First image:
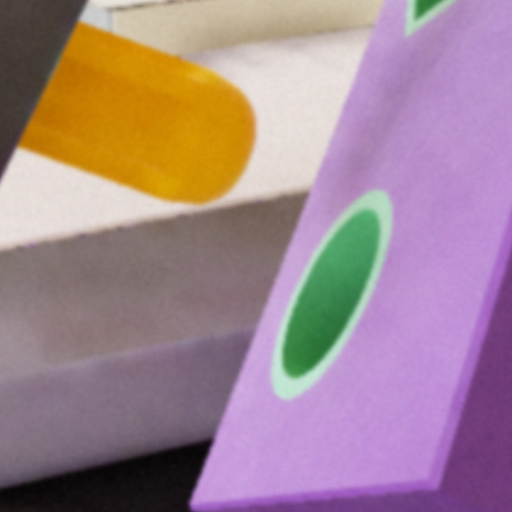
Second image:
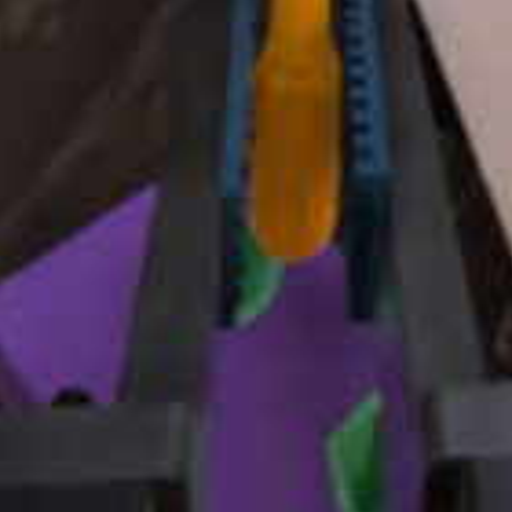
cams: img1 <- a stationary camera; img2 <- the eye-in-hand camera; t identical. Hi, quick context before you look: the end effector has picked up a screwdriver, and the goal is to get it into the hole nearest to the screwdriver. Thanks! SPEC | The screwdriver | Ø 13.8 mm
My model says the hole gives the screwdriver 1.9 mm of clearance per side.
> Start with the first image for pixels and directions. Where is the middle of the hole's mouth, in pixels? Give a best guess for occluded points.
(329, 292)
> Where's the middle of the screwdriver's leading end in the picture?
(243, 155)
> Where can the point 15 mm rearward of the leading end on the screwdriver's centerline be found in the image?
(103, 104)
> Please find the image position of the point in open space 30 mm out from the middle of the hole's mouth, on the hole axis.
(46, 146)
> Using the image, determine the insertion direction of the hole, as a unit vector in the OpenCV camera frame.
[0.87, 0.46, 0.18]
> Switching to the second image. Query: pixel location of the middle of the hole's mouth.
(217, 266)
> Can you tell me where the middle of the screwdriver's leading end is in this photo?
(292, 241)
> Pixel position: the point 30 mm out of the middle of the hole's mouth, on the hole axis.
(233, 132)
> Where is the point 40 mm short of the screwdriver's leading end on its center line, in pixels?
(299, 27)
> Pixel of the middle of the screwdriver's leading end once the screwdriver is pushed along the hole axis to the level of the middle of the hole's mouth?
(285, 291)
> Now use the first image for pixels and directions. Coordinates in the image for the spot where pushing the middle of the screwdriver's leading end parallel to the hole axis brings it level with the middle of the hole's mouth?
(341, 207)
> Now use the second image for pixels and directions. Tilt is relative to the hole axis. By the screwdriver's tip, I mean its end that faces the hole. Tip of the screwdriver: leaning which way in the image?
Right
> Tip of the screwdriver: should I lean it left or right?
Left.
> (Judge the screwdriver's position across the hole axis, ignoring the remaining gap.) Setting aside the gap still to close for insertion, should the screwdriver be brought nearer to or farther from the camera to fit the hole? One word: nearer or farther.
farther
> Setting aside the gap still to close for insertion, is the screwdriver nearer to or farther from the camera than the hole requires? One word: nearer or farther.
nearer
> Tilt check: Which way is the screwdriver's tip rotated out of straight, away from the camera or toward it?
The tip is rotated 6° toward the camera.
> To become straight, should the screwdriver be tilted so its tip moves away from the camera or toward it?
It should be tilted so its tip moves away from the camera.
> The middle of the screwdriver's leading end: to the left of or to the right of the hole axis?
right
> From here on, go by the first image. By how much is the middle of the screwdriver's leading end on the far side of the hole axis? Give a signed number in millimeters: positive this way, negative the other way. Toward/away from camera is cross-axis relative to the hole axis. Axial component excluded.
9.2
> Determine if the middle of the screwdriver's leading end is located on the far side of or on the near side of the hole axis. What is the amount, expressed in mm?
far side, 9.2 mm
